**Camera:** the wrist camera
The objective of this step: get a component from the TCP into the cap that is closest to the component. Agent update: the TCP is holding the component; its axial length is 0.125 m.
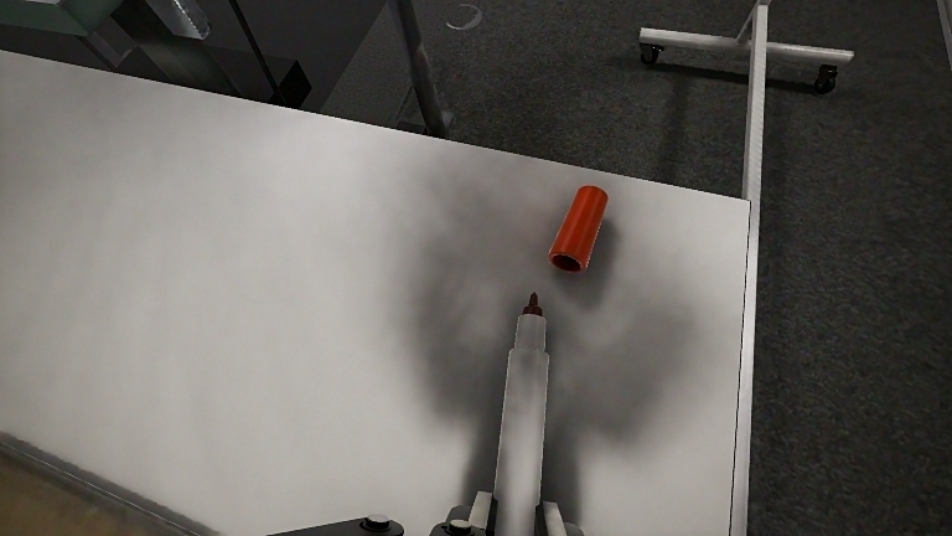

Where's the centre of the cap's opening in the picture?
(566, 263)
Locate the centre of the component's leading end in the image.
(534, 291)
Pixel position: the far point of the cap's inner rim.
(563, 269)
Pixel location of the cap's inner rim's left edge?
(552, 258)
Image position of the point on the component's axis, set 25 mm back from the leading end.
(529, 350)
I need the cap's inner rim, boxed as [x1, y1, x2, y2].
[552, 255, 580, 271]
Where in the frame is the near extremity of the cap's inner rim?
(569, 257)
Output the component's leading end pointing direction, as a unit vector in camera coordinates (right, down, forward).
[0.15, -0.88, 0.45]
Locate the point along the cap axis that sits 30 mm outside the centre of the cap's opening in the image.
(540, 328)
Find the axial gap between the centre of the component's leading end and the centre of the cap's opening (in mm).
15.4
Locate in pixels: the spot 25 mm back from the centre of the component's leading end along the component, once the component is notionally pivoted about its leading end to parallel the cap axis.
(511, 346)
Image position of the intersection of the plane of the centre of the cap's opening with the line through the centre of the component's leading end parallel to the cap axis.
(547, 260)
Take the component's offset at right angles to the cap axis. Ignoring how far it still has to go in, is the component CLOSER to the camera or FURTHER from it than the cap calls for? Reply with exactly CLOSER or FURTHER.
FURTHER
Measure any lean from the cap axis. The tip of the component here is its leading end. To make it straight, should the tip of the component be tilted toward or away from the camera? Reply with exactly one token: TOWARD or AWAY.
TOWARD
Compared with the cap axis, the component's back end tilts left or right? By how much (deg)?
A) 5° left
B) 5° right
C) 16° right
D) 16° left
C
